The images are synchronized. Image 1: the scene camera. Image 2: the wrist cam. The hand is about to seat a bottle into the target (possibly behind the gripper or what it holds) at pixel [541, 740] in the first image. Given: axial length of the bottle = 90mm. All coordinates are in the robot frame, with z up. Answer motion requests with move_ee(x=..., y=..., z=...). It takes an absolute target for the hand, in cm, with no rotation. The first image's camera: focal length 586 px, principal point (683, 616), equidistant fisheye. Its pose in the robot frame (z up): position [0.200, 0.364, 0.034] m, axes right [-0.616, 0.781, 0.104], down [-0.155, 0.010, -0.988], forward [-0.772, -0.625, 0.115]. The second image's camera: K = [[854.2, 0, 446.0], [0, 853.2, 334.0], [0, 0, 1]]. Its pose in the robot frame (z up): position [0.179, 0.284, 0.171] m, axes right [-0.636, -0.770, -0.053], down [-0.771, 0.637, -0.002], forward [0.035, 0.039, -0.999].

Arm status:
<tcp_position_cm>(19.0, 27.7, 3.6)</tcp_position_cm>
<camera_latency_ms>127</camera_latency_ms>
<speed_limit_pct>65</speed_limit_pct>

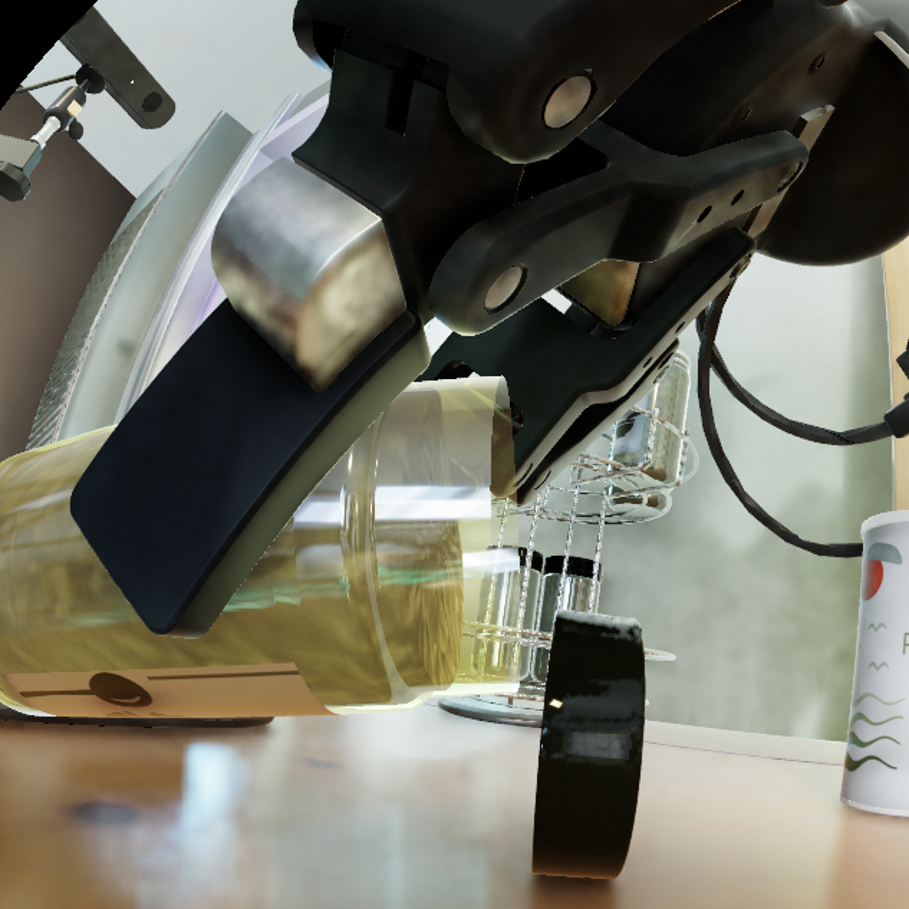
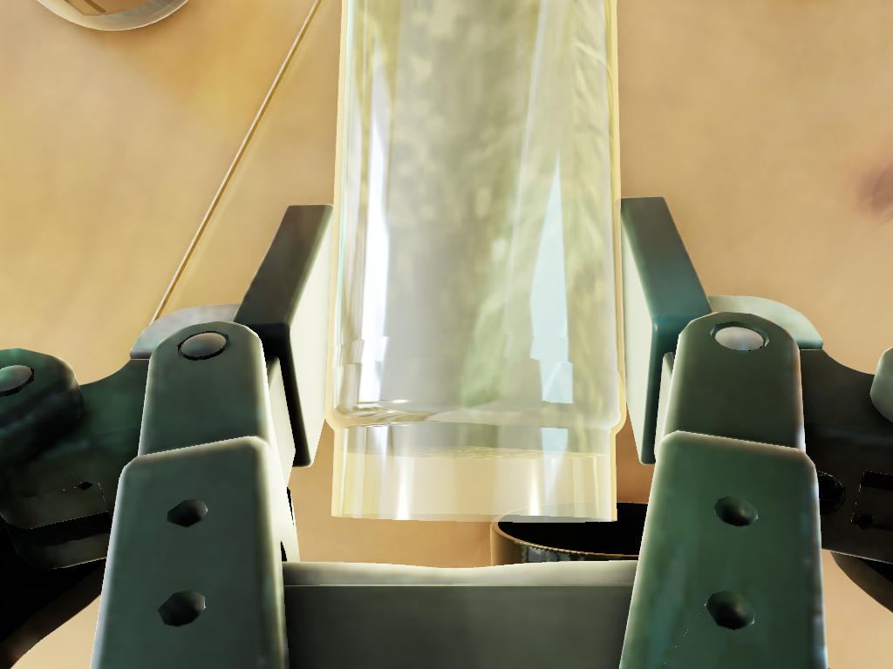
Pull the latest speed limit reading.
65%
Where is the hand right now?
(19.0, 27.7, 3.6)
